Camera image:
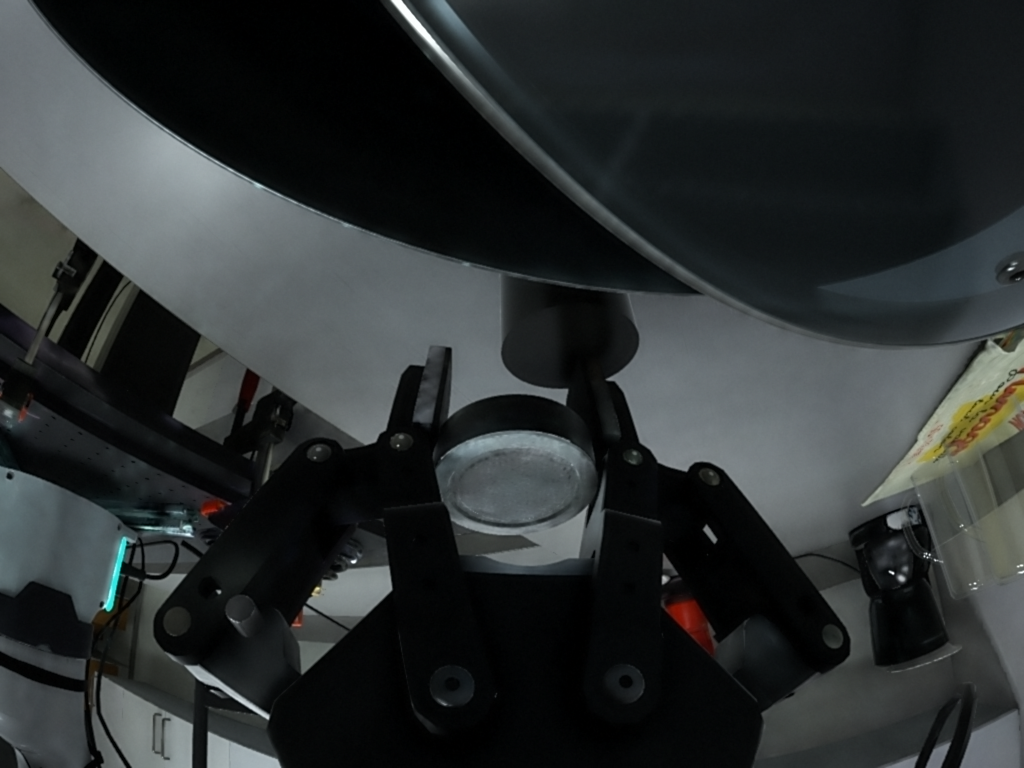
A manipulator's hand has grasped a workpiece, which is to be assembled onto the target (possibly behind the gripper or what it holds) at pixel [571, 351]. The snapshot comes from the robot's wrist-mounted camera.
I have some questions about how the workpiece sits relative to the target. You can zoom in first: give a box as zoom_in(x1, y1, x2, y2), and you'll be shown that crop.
zoom_in(220, 130, 660, 570)
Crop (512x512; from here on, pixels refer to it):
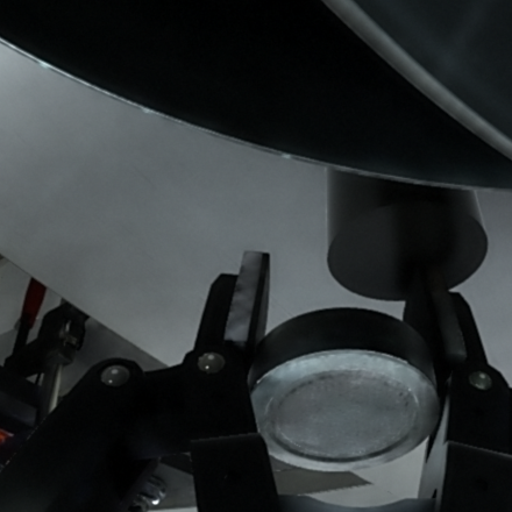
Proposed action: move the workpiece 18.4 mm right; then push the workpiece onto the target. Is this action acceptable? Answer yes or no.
No. Swing the workpiece's back end 15° to the far side, pivoting on its leading end. Then make that move, and guide it straight on.
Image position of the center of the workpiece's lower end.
(340, 375)
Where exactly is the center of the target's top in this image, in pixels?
(408, 257)
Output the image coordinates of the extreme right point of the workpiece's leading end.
(432, 365)
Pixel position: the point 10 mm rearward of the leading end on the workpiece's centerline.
(342, 410)
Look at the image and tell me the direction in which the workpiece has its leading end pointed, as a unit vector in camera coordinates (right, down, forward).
[-0.04, -0.65, 0.76]
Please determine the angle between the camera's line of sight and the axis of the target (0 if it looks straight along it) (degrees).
53°
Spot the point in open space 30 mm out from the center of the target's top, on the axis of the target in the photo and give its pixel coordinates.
(422, 364)
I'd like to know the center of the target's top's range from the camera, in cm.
14.1 cm
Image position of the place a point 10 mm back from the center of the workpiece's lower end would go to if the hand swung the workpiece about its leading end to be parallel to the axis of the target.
(342, 416)
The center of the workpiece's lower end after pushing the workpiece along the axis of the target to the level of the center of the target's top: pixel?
(335, 265)
